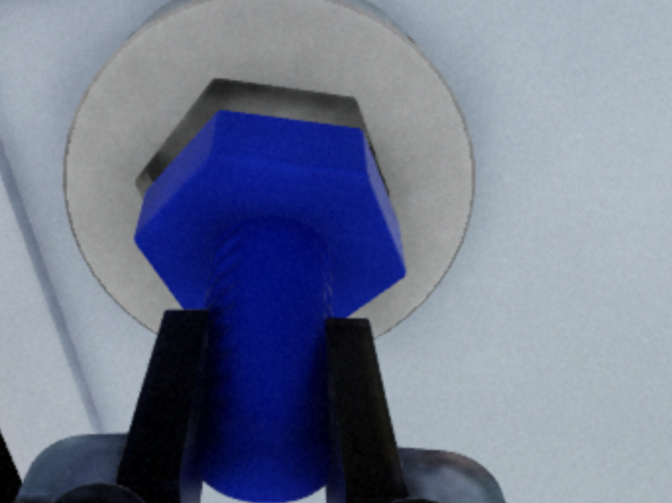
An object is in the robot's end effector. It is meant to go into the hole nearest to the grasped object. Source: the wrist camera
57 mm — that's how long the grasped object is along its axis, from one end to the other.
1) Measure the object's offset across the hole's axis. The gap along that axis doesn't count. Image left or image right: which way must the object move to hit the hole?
Image left

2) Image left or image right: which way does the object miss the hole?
Image right

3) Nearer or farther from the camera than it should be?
nearer

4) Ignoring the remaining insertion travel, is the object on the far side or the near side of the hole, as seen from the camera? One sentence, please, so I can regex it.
It is on the near side.

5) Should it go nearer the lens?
No

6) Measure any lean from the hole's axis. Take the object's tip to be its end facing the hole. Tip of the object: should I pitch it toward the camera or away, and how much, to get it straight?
Away, 17°

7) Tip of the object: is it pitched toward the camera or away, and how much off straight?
Toward, 17°

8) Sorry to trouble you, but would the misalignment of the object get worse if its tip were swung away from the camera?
No
